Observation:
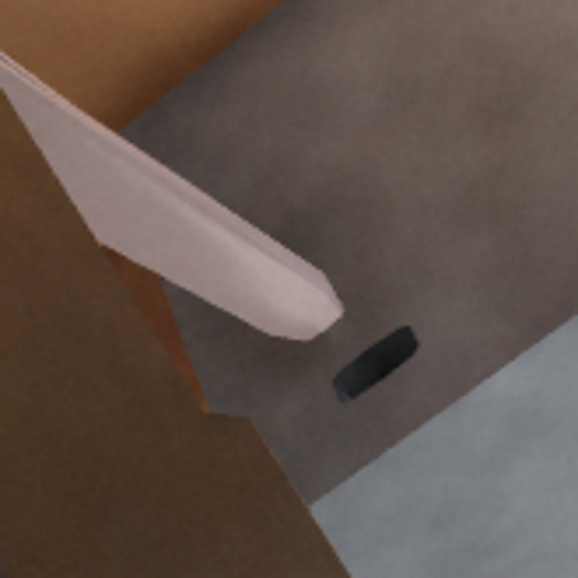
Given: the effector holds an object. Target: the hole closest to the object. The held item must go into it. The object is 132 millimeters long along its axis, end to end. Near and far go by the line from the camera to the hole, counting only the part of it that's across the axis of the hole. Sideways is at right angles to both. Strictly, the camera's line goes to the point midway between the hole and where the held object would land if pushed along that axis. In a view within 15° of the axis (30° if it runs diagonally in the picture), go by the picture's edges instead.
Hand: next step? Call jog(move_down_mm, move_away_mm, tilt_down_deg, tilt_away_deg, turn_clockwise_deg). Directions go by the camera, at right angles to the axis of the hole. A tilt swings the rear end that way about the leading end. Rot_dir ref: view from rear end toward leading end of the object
jog(0.2, -3.1, -4, 4, 0)
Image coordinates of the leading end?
(320, 318)
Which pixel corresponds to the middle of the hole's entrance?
(374, 364)
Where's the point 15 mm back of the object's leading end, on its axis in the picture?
(192, 240)
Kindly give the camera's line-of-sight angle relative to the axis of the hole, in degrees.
41
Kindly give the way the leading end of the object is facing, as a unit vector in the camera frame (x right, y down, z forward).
[0.61, 0.46, 0.65]
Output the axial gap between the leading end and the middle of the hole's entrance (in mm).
3.7
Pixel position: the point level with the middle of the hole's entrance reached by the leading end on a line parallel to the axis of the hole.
(349, 340)
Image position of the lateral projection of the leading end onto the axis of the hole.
(345, 341)
